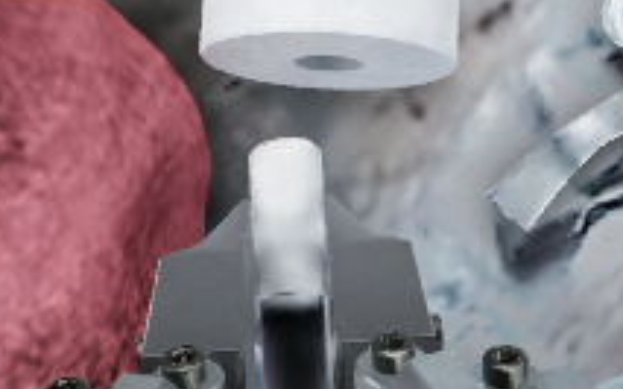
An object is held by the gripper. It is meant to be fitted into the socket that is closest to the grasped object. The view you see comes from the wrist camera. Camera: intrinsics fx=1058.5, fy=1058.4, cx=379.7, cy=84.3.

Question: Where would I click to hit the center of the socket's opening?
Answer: (328, 63)
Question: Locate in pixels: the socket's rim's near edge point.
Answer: (329, 55)
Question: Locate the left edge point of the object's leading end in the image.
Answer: (249, 147)
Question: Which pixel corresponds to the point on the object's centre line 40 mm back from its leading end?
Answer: (295, 375)
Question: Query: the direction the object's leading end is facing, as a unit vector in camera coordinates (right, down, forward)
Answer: [-0.07, -0.94, 0.33]
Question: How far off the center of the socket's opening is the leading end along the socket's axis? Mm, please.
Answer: 16.5 mm
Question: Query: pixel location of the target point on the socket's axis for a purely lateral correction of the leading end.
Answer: (324, 150)
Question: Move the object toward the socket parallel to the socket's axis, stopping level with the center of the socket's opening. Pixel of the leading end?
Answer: (290, 57)
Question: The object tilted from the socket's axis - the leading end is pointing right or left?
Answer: left
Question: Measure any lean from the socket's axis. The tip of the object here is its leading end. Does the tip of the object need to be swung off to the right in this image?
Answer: Yes.
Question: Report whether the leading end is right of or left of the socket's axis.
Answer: left
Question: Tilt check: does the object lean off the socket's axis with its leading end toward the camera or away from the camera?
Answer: away
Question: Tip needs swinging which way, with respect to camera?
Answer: Toward the camera.
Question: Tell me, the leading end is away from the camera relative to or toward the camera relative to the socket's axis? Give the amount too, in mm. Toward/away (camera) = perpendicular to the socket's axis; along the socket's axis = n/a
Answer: Unclear from this view: somewhere between 7.0 mm toward and 3.0 mm away. I'd look again from closer, or from another side.
